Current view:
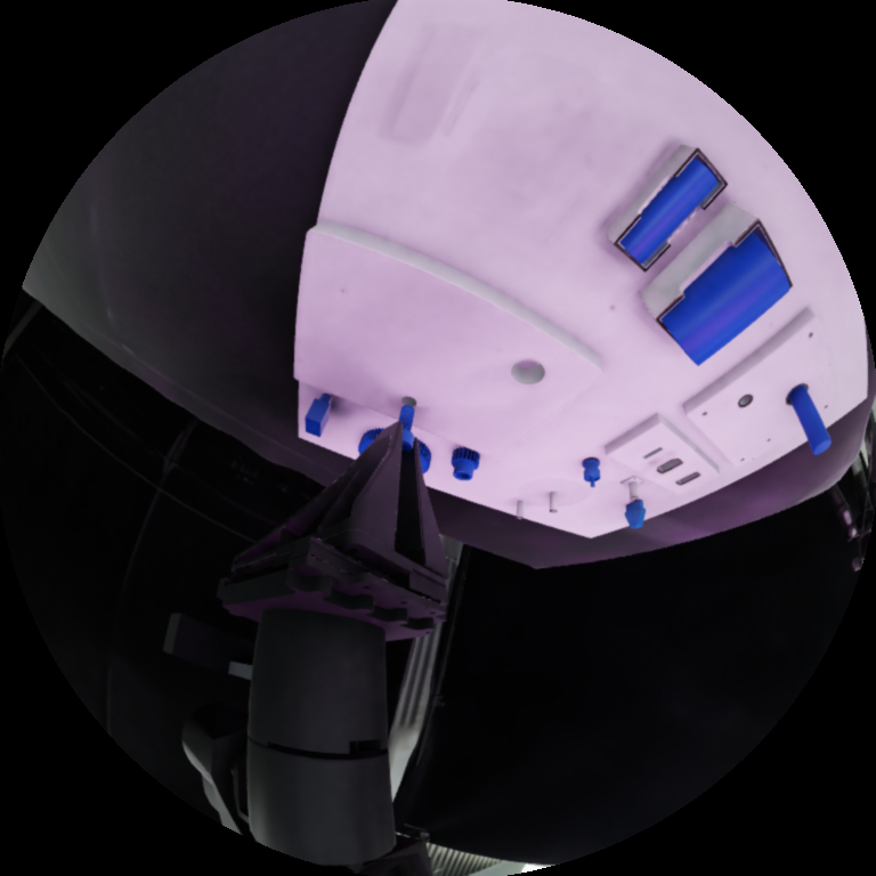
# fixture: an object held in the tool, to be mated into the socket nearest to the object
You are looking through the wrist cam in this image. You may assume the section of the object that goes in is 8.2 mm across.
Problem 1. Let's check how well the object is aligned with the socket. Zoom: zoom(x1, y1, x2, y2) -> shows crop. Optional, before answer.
zoom(350, 350, 470, 470)
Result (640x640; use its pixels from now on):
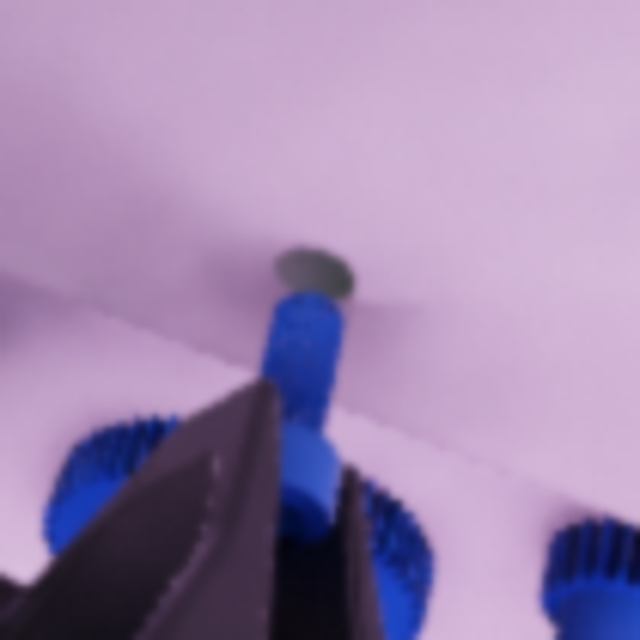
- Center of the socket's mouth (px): (314, 276)
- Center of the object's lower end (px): (309, 317)
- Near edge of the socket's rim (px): (321, 251)
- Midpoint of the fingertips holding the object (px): (269, 451)
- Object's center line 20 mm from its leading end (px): (283, 456)
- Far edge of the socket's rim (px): (306, 299)
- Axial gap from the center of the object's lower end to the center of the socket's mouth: 3.4 mm
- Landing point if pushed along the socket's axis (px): (316, 293)
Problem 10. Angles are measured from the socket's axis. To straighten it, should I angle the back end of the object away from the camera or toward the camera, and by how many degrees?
Away from the camera, 6 degrees
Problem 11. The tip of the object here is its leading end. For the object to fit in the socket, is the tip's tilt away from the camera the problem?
Yes
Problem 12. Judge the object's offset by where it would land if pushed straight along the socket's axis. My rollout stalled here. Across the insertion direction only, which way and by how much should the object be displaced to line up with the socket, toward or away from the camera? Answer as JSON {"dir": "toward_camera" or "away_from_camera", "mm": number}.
{"dir": "toward_camera", "mm": 3.0}
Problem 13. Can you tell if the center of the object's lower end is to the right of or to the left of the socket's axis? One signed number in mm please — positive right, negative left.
0.9
